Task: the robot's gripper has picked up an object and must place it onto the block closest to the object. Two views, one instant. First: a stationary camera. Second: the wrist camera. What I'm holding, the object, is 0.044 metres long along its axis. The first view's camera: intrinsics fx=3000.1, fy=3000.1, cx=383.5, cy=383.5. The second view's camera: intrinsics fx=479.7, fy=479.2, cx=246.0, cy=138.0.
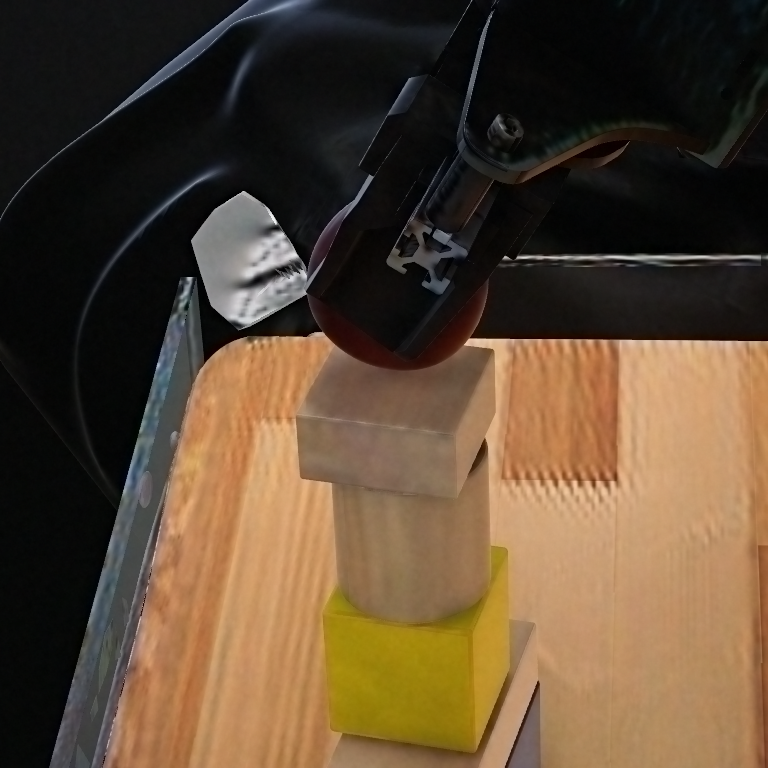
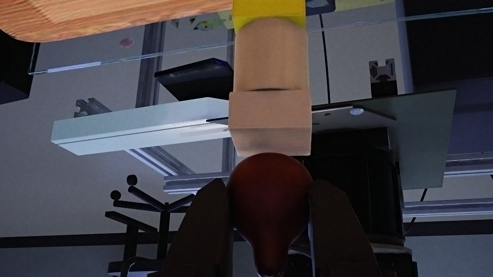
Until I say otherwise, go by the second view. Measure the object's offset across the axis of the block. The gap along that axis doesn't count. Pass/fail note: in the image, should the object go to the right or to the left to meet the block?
To the right
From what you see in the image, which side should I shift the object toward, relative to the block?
The right
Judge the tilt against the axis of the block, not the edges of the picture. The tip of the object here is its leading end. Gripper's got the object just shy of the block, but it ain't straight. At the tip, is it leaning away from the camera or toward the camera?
Away
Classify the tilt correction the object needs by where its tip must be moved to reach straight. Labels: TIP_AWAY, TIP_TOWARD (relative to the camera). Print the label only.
TIP_TOWARD
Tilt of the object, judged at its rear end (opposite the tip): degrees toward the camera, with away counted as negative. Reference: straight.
20.9°
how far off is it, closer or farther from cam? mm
farther, 3.4 mm
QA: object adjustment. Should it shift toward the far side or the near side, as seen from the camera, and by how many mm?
Near side, 3.4 mm
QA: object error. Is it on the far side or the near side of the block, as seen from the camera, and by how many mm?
Far side, 3.4 mm
